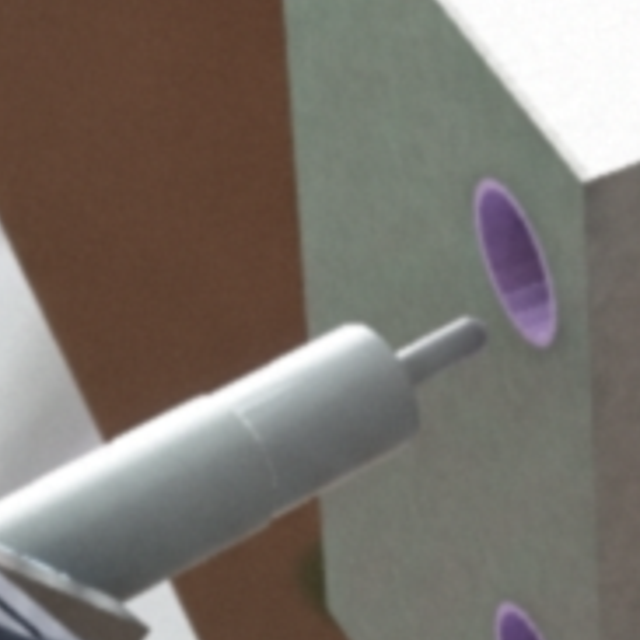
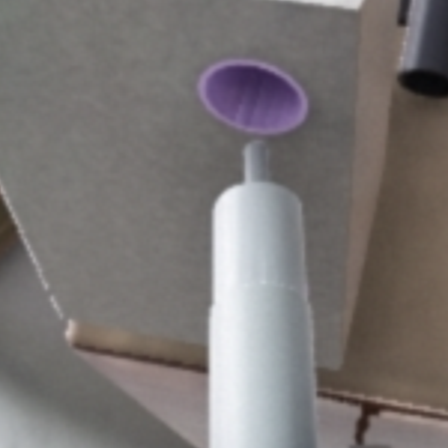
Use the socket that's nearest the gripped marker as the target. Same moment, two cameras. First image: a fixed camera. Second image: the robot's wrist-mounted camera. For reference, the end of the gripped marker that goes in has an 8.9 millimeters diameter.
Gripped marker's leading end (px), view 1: (482, 329)
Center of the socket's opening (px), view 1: (514, 262)
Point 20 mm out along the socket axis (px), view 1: (244, 361)
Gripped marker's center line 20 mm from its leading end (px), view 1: (254, 451)
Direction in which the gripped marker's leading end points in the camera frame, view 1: [0.72, -0.39, 0.57]
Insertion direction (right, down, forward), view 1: [0.88, -0.32, 0.36]
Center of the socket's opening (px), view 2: (252, 98)
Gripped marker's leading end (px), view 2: (256, 143)
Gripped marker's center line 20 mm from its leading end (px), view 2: (260, 294)
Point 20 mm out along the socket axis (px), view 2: (205, 252)
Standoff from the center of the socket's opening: 3.0 mm
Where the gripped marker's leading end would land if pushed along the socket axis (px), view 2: (262, 122)
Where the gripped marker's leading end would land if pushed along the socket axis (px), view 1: (522, 314)
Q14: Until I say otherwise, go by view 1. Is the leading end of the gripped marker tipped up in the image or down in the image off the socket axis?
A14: Up
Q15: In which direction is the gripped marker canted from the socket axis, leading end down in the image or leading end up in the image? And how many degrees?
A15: 7° up
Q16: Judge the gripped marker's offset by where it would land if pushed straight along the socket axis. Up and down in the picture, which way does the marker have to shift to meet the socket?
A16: Up
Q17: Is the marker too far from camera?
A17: Yes
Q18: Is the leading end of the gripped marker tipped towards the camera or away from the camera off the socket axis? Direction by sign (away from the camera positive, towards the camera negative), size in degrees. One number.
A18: 14
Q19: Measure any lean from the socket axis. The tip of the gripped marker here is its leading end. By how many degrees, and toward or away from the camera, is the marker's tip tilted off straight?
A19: 14 degrees, away from the camera.
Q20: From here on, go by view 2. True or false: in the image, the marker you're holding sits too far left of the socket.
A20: False
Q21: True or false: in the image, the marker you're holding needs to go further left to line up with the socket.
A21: True
